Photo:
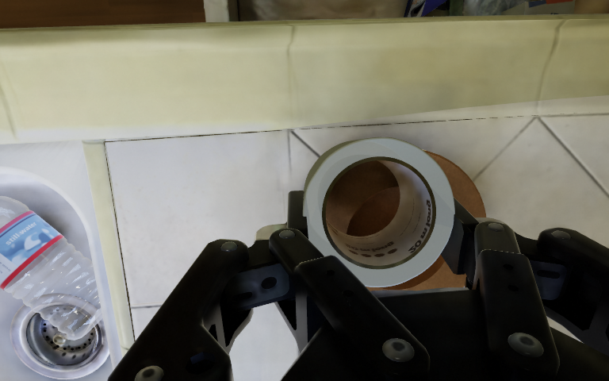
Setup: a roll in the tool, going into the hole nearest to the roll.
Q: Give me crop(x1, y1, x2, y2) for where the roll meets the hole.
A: crop(180, 0, 550, 370)
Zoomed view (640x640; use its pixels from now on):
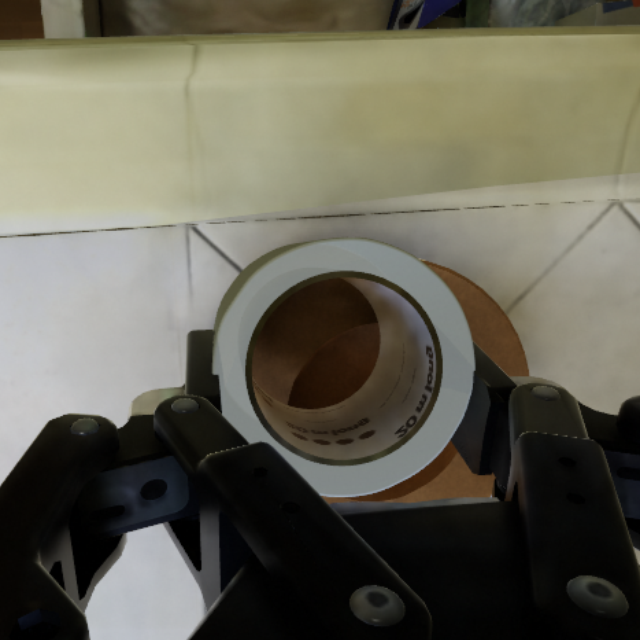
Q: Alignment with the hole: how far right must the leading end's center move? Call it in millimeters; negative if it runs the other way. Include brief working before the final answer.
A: Leading end at (311, 341), hole at (379, 414)
Gap along the axis ≈ 5.8 mm
Pushed straight in, it lands at (307, 337)
Its miss has a component of 76.2 px left
Scale that way ≈ 3.25 px/mm
Offset = 76.2 / 3.25 = 23.4 mm
So: 23.4
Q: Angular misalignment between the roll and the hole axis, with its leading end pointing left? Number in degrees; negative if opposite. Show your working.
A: Leading end at (311, 341)
30 mm back along its center line: (329, 357)
If it were straight, that would be at (338, 371)
The difference has a component of 9.6 px left
At about 4.05 px/mm, that's 9.6 / 4.05 = 2.4 mm
Its tail end leans asin(2.4 / 30) = 5° that way, so its leading end points right
So: -5
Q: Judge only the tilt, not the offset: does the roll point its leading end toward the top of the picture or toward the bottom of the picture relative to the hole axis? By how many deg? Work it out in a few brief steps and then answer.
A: Leading end at (311, 341)
30 mm back along its center line: (329, 357)
If it were straight, that would be at (338, 371)
The difference has a component of 13.7 px toward the top of the picture
At about 3.98 px/mm, that's 13.7 / 3.98 = 3.4 mm
Its tail end leans asin(3.4 / 30) = 7° that way, so its leading end points toward the bottom of the picture
So: Down, 7°
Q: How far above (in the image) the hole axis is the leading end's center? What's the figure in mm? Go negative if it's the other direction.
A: 25.0
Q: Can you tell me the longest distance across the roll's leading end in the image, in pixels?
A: 199 px
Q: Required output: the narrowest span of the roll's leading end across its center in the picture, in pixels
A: 194 px
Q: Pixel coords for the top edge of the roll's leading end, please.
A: (313, 241)
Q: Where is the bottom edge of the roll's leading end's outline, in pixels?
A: (309, 438)
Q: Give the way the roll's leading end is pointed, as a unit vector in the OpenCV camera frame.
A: [0.00, -0.11, 0.99]
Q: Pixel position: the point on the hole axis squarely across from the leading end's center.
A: (385, 421)
